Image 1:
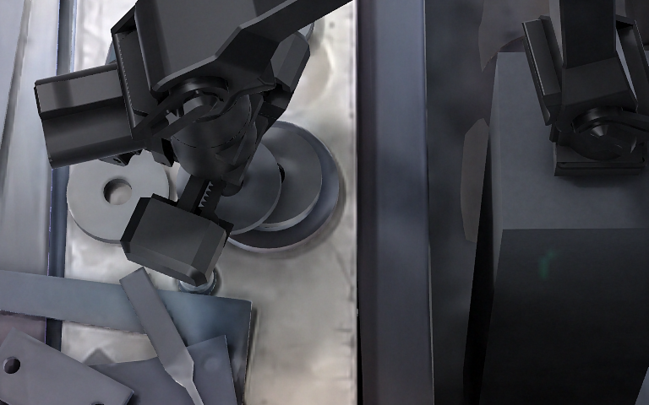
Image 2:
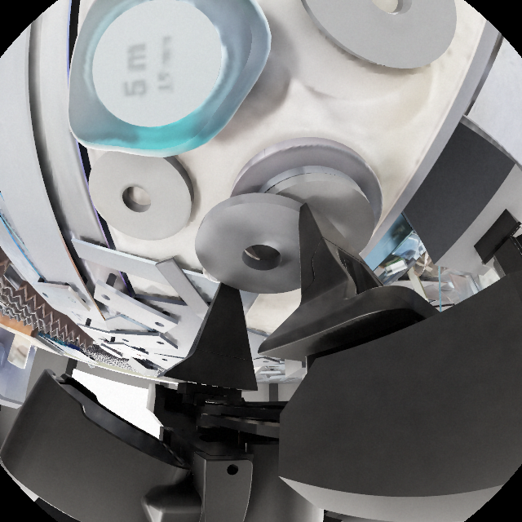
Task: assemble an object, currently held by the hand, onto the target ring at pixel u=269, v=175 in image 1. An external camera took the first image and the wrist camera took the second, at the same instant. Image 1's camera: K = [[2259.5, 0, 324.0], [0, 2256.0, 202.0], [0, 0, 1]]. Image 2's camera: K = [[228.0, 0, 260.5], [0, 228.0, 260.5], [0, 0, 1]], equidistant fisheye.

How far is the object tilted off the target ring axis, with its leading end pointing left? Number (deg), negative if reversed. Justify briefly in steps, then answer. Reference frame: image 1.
Leading end at (229, 186)
10 mm back along its center line: (227, 180)
If it were straight, that would be at (228, 180)
The difference has a component of 1.2 px left
At about 1.42 px/mm, that's 1.2 / 1.42 = 0.8 mm
Its rear end leans asin(0.8 / 10) = 5° that way, so its leading end points right
=> -5

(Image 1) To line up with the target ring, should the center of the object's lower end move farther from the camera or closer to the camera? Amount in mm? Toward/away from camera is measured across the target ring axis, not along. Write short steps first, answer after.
Image 1: leading end at (229, 186), target ring at (269, 175)
Image 2: leading end at (262, 248), target ring at (314, 236)
Let g be the gap along the axis, d the offset away from image 1's camera, and s the offset to the right in image 1
s ≈ -29.3 mm
In image 1 it looks -4.2 mm out along the axis: 0.38 g + 0.92 d + 0.02 s = -4.2
In image 2 it looks 0.0 mm out along the axis: 0.72 g - 0.64 d + 0.26 s = 0.0
Solving: g = 5.2 mm, d = -6.1 mm
=> farther, 6.1 mm
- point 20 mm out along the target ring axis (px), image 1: (268, 164)
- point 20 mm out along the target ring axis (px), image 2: (319, 263)
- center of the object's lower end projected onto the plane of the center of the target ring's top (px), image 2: (262, 241)
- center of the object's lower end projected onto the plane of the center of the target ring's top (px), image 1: (229, 188)
